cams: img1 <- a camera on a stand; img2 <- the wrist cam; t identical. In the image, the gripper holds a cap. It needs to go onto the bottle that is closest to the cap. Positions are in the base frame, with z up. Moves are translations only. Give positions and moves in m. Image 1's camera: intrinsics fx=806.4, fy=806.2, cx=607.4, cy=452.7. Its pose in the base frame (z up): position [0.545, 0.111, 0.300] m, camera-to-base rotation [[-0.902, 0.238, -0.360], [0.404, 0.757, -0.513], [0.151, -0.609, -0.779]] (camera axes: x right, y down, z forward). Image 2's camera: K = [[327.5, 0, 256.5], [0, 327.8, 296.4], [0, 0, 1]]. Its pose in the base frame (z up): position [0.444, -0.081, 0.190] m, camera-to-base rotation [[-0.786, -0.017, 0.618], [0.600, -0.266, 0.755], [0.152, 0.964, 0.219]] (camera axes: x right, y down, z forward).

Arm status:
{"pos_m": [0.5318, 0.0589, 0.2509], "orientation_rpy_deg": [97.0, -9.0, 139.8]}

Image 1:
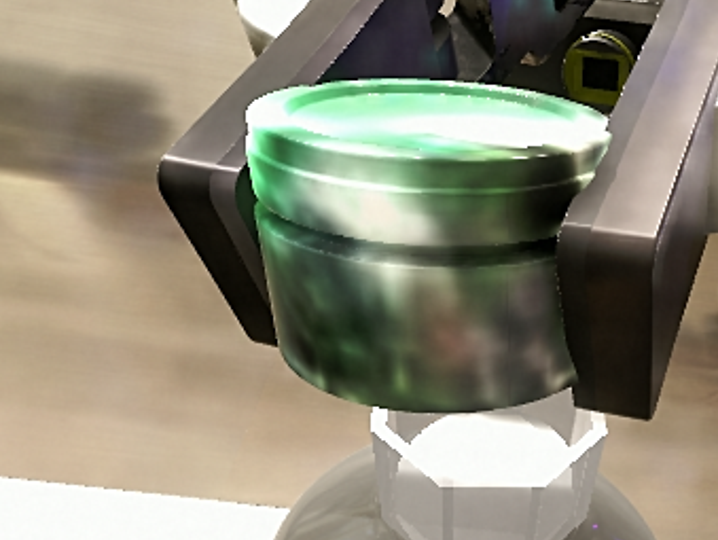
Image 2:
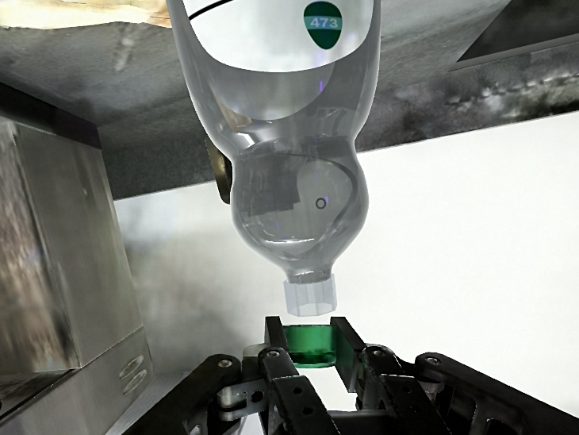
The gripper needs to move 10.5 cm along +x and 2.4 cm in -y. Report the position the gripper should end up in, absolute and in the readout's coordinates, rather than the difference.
[0.6368, 0.0349, 0.2509]
